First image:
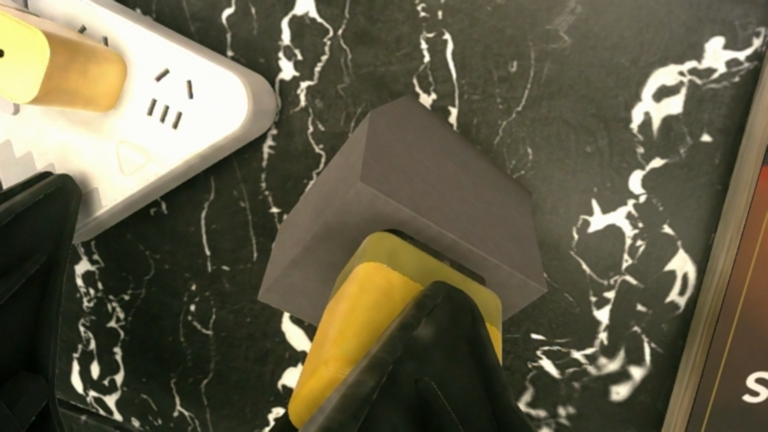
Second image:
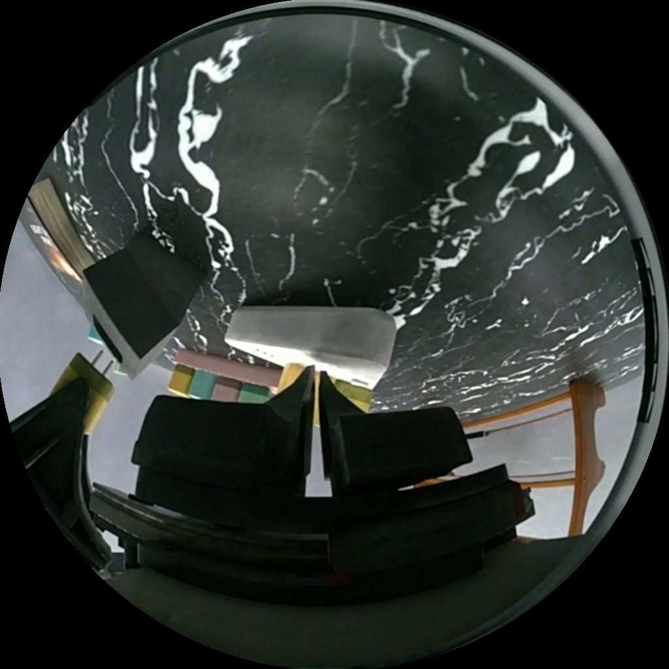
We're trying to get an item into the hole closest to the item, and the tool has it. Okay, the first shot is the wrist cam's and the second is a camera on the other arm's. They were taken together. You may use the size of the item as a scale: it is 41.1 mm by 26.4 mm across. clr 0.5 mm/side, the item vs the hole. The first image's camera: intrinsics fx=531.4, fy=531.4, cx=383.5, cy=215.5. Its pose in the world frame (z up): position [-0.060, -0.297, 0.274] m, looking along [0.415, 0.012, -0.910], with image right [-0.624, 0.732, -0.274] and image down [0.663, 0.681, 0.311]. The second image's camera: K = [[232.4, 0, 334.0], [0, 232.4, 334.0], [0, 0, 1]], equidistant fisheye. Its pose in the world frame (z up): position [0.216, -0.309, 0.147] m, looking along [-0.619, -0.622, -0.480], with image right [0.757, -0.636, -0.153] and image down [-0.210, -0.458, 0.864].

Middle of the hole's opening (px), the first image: (416, 277)
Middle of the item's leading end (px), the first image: (425, 254)
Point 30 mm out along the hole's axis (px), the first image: (414, 357)
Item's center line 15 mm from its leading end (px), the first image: (418, 287)
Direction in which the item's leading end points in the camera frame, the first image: [0.18, -0.55, 0.81]
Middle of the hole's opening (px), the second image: (106, 339)
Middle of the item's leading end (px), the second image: (108, 355)
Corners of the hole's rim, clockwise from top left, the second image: (92, 311), (123, 356), (121, 365), (93, 325)
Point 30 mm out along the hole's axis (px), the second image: (79, 364)
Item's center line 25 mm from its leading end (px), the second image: (91, 380)
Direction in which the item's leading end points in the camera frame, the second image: [0.19, -0.69, 0.69]
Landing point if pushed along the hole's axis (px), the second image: (111, 352)
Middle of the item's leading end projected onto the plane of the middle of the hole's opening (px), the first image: (425, 243)
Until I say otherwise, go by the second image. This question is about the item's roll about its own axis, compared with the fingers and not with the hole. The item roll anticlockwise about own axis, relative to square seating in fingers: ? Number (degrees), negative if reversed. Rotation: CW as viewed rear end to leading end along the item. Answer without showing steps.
7.8
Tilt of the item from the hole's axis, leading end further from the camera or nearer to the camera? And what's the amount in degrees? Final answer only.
Further, 0.6°
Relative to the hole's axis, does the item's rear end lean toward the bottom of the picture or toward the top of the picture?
Down
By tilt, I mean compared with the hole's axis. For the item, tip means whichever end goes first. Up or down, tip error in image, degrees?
Up 10.0°
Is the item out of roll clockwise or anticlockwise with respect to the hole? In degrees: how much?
Anticlockwise, 6.2°
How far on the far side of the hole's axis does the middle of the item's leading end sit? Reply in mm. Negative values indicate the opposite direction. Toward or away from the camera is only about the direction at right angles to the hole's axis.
11.6
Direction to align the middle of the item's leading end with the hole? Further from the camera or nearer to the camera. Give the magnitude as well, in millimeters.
Nearer, 11.6 mm
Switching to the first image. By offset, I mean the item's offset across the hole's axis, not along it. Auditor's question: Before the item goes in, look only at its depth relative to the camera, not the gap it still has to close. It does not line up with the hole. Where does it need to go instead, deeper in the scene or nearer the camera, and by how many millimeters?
Deeper in the scene, 15.2 mm
